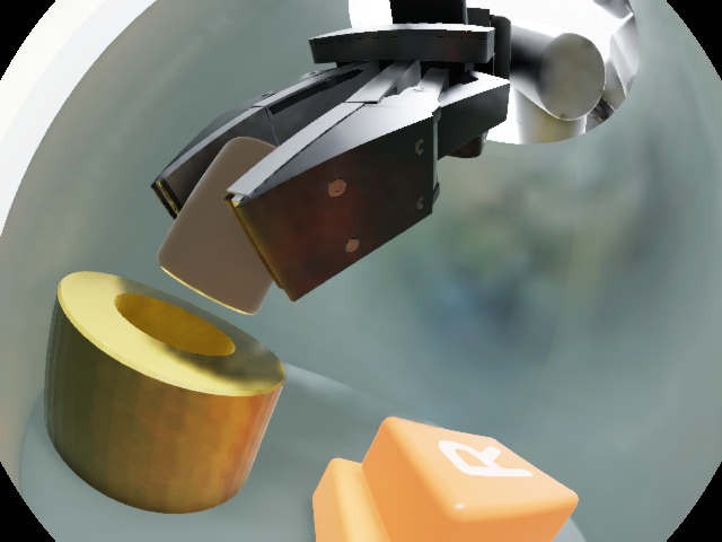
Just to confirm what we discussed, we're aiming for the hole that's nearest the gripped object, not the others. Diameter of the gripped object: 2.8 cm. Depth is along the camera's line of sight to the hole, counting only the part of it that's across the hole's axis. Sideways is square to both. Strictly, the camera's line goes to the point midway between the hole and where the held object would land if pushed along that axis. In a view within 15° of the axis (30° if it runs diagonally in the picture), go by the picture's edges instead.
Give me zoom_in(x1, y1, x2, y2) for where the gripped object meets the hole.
zoom_in(40, 200, 290, 450)
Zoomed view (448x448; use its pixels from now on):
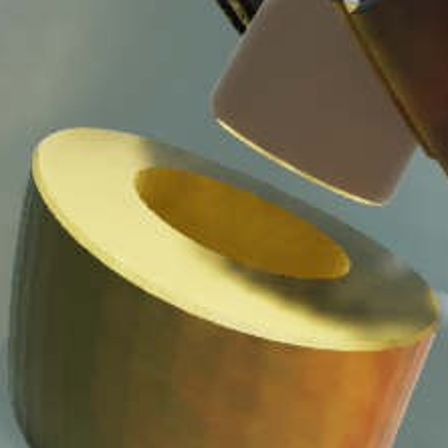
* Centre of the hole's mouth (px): (242, 219)
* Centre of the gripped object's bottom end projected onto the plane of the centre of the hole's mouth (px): (273, 217)

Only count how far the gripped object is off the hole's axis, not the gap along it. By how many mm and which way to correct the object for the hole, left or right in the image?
3.8 mm left

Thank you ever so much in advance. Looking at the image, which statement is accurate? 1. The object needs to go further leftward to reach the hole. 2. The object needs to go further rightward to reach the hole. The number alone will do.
1
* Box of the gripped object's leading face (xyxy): [204, 111, 385, 210]
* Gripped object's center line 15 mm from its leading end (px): (347, 60)
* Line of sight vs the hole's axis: 74 degrees
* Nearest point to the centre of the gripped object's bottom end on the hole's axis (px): (265, 155)
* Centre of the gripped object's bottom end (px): (295, 161)
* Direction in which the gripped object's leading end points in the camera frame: [-0.42, 0.88, -0.22]
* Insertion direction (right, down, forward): [-0.39, 0.91, -0.15]

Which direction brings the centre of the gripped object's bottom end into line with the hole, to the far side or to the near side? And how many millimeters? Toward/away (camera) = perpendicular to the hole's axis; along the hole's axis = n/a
Near side, 6.5 mm

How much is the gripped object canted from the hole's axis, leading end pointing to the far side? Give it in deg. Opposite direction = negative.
-3

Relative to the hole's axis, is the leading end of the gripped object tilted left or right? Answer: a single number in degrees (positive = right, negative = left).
-4

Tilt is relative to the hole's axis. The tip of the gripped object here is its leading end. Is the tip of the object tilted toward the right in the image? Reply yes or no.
no
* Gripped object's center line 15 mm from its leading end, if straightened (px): (341, 56)
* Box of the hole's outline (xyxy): [133, 167, 349, 279]
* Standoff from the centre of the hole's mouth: 8.2 mm
